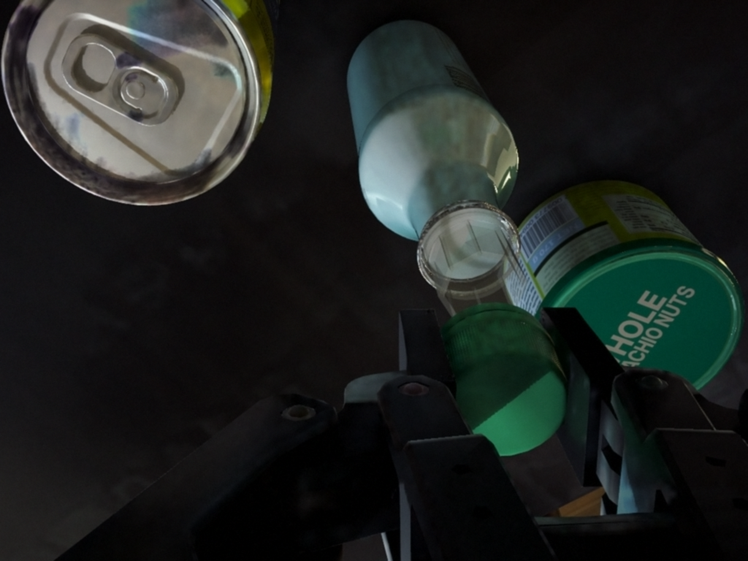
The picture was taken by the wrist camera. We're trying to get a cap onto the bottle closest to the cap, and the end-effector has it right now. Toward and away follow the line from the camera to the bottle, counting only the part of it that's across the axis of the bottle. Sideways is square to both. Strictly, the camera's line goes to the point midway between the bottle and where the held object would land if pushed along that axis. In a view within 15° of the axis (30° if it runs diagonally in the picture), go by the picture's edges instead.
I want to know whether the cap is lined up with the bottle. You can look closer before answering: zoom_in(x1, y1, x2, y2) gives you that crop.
zoom_in(330, 190, 570, 430)
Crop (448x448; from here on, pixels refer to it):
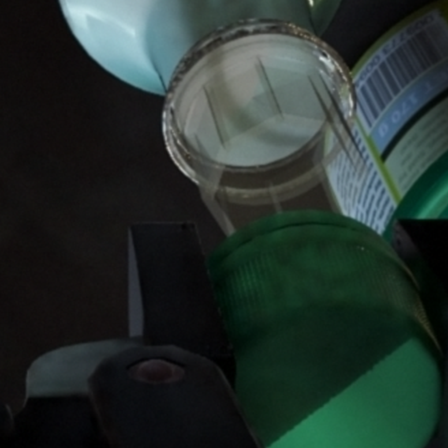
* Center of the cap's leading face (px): x=298, y=305
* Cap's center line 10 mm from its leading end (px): x=313, y=354
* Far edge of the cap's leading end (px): x=328, y=389
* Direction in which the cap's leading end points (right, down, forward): [-0.03, -0.45, 0.89]
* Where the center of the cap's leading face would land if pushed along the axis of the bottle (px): x=264, y=205

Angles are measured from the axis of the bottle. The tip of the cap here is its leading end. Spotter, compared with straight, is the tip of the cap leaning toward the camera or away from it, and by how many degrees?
Away from the camera, 6°

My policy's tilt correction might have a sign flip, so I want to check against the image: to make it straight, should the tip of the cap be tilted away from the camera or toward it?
The tip should be tilted toward the camera.

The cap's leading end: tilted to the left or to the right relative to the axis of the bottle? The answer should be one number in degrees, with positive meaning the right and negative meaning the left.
1

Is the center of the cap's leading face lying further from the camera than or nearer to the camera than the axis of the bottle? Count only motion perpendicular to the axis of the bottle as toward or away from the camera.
Further
